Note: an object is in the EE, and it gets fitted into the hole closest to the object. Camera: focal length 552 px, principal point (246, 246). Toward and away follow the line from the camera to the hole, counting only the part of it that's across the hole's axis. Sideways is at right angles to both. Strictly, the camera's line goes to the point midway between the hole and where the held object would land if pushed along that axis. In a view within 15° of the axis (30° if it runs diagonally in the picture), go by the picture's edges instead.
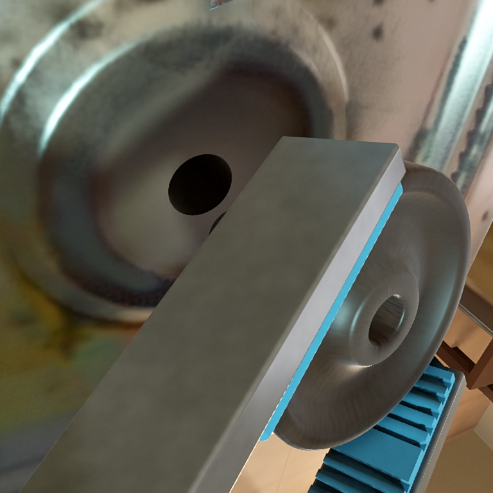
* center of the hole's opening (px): (200, 185)
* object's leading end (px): (228, 233)
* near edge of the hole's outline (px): (182, 163)
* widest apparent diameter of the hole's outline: 69 px
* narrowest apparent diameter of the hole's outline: 54 px
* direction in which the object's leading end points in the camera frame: [-0.63, -0.35, 0.70]
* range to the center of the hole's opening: 17.0 cm
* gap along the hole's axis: 26 mm
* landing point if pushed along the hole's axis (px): (190, 187)
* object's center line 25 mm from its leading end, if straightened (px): (274, 290)
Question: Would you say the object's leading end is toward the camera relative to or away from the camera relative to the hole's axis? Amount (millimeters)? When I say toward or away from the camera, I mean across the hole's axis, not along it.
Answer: 2 mm toward
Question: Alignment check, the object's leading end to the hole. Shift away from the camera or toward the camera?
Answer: away
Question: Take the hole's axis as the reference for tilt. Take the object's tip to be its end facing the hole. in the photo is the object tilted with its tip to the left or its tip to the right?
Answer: left
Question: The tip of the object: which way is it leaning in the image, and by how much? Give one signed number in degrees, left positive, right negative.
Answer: 15°
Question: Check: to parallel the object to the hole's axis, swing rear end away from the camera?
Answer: yes
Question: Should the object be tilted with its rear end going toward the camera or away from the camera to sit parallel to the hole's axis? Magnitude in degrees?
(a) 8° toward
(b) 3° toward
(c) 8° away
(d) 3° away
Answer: d
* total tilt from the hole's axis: 15°
